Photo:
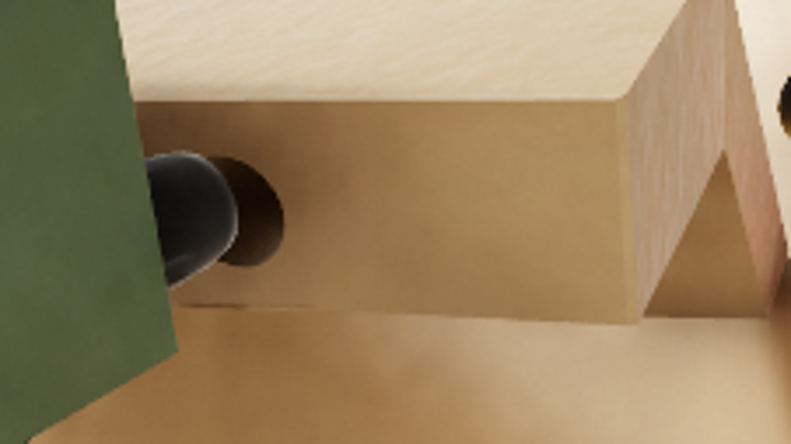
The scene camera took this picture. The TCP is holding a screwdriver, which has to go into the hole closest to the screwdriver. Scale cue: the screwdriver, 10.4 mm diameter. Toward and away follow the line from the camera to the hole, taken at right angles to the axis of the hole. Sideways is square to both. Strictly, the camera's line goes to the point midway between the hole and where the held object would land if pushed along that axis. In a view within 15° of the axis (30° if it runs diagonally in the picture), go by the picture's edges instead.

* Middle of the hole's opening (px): [230, 212]
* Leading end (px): [202, 202]
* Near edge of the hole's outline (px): [264, 178]
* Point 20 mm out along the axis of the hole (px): [127, 318]
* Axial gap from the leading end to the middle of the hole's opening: 7.3 mm
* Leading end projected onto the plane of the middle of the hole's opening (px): [237, 167]
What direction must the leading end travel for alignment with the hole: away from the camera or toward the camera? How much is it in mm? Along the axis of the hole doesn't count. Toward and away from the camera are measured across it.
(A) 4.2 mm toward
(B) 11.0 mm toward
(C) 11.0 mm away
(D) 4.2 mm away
D
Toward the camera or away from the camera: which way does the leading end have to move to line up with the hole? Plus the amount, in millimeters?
Away, 4.2 mm
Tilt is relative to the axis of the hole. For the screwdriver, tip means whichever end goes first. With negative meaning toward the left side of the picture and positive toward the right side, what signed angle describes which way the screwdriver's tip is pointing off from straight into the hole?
+12.9°
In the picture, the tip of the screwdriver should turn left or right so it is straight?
left
